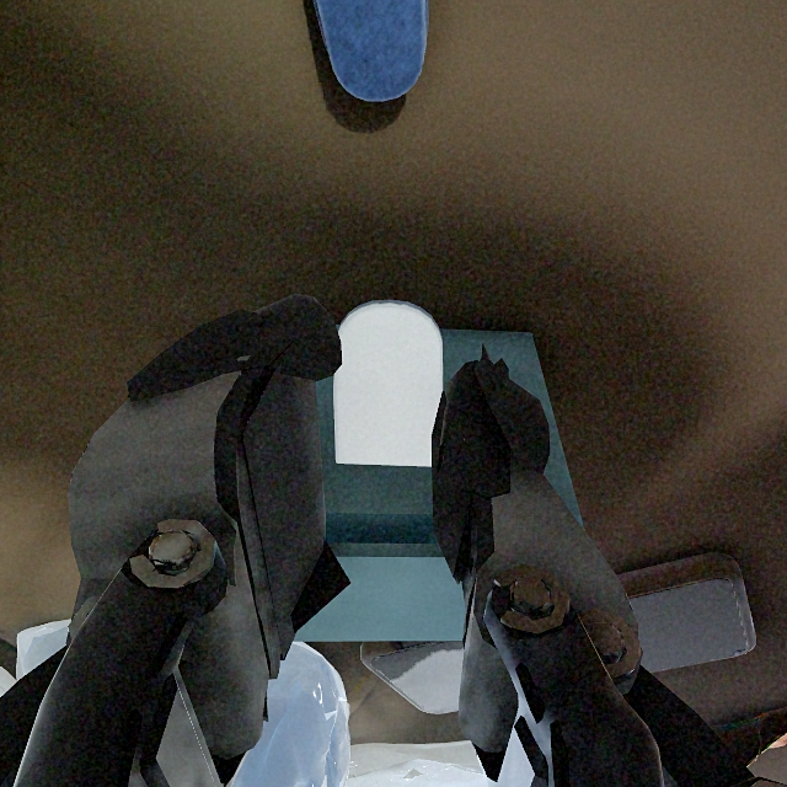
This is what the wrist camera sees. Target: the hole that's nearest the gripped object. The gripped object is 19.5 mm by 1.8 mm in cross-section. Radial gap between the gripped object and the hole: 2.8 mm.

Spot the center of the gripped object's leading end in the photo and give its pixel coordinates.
[386, 462]
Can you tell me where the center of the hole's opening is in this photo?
[378, 528]
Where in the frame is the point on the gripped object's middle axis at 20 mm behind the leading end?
[388, 383]
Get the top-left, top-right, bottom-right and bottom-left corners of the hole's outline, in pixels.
[319, 512], [435, 514], [438, 543], [319, 542]
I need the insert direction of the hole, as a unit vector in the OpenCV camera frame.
[-0.10, 0.69, 0.71]
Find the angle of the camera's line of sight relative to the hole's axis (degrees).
34.1
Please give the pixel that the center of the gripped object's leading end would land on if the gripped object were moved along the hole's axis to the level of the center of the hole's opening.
[377, 529]
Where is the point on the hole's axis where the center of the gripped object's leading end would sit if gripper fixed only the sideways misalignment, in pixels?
[388, 461]
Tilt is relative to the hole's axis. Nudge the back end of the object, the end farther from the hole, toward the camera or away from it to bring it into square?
Toward the camera
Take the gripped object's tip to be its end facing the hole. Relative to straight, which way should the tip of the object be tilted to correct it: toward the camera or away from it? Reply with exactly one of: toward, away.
away
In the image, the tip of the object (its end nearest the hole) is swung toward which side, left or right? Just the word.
right
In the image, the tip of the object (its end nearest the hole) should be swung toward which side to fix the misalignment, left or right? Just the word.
left
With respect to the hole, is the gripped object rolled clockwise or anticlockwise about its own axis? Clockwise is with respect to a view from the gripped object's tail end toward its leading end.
Clockwise
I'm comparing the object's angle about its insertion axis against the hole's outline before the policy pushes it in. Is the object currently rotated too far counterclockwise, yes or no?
No.
